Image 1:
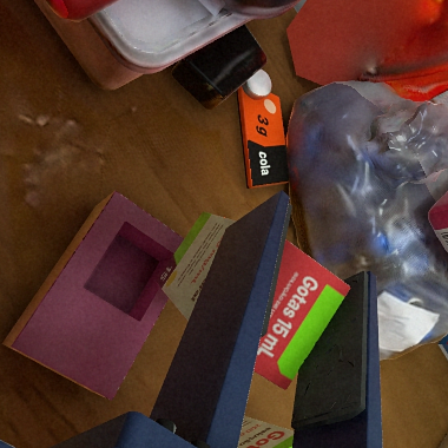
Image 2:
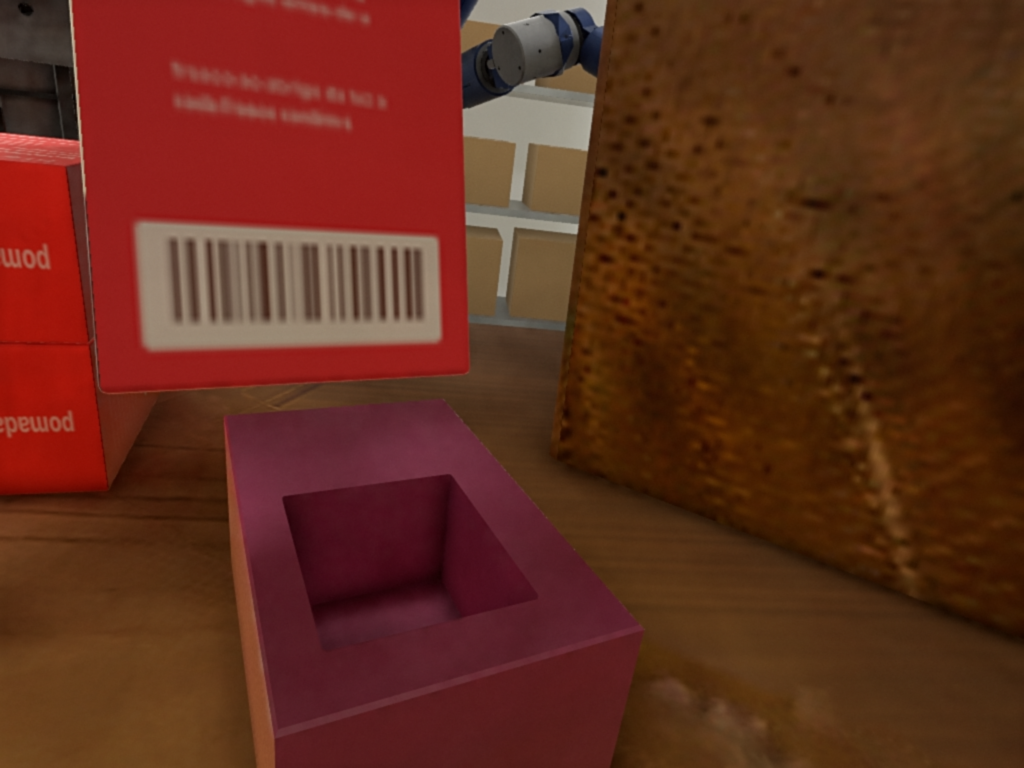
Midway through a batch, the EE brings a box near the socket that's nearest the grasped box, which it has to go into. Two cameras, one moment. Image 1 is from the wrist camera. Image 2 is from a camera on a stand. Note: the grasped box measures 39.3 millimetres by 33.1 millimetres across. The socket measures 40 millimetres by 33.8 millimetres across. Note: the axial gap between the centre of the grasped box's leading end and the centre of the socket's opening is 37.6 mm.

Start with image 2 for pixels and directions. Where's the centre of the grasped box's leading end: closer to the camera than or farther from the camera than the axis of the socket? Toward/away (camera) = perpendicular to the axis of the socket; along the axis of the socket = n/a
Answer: Closer

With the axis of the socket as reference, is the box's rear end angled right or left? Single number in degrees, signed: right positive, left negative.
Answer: -4

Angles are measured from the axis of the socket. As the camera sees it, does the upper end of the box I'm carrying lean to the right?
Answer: No

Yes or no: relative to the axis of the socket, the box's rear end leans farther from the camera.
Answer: Yes

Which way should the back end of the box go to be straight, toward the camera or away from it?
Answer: Toward the camera, by 18°.

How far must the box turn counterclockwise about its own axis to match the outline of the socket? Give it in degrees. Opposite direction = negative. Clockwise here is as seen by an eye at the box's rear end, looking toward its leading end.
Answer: -1
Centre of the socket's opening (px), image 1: (132, 270)
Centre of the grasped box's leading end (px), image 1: (207, 264)
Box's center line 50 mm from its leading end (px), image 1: (242, 287)
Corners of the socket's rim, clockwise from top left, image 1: (125, 220), (177, 256), (140, 322), (82, 287)
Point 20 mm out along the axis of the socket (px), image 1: (145, 266)
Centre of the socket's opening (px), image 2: (400, 543)
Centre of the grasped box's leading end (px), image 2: (279, 373)
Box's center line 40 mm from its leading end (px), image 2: (261, 27)
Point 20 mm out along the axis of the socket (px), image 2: (407, 440)
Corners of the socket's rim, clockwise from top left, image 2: (281, 496), (450, 473), (540, 598), (322, 651)
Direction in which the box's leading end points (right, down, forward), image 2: [0.02, 1.00, 0.08]
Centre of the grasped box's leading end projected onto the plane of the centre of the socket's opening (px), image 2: (283, 619)
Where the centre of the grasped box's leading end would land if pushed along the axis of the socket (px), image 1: (176, 272)

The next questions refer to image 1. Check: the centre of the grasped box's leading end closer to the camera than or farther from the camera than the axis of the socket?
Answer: Farther

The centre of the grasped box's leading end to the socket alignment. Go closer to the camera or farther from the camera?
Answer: Closer

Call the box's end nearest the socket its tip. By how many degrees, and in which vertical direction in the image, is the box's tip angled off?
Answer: 13° up

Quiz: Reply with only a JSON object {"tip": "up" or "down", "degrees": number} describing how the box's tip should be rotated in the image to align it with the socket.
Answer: {"tip": "down", "degrees": 13}
